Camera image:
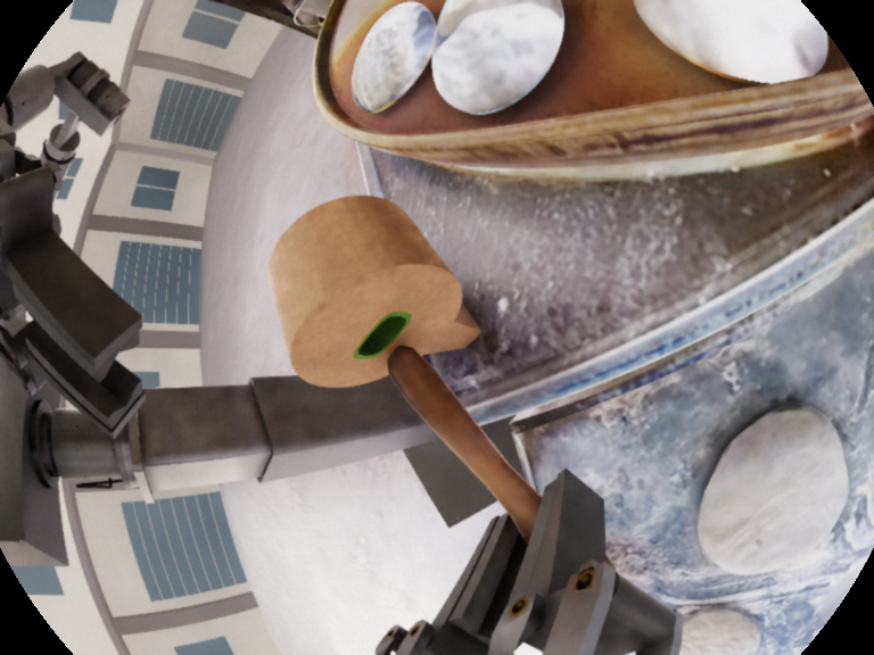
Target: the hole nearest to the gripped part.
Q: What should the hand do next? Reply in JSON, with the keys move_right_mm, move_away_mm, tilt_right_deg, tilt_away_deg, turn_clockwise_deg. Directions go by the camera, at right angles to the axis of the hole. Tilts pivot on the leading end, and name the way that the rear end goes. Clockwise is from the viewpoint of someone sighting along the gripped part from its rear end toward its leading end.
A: {"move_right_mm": -1.4, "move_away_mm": -14.8, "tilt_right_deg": -10, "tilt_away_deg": -3, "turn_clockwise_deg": 0}
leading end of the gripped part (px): x=393, y=351
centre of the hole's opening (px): x=381, y=336
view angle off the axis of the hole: 60 degrees
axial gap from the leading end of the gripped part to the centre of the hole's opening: 1 mm
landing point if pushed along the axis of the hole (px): x=392, y=350
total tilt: 11 degrees
